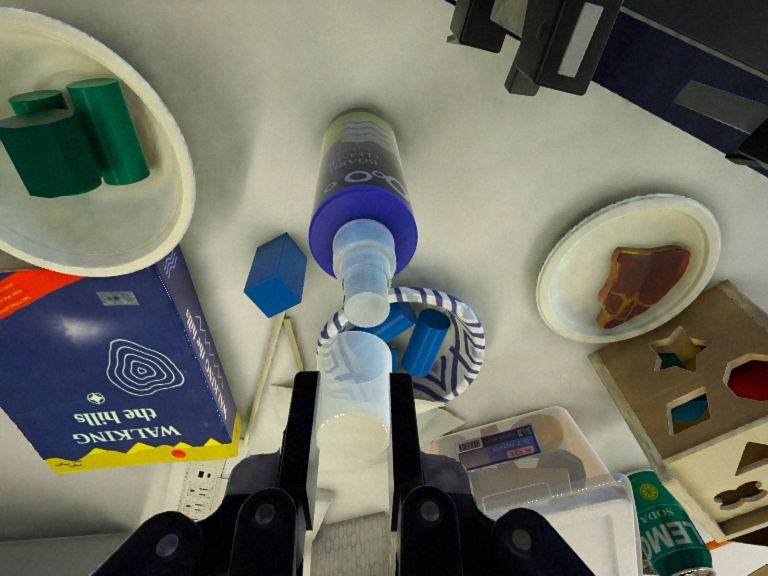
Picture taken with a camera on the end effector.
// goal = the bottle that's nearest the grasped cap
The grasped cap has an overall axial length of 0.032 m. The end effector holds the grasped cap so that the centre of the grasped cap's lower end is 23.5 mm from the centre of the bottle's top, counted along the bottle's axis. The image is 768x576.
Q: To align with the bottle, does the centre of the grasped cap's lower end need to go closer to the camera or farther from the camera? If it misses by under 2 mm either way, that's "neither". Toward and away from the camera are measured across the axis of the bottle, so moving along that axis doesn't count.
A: neither
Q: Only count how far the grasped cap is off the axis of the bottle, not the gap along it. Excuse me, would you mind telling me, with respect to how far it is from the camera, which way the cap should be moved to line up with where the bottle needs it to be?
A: Nearer the camera
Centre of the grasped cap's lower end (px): (354, 359)
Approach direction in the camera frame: [-0.05, -0.59, 0.81]
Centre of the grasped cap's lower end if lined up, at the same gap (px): (368, 355)
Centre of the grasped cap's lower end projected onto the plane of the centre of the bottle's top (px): (354, 314)
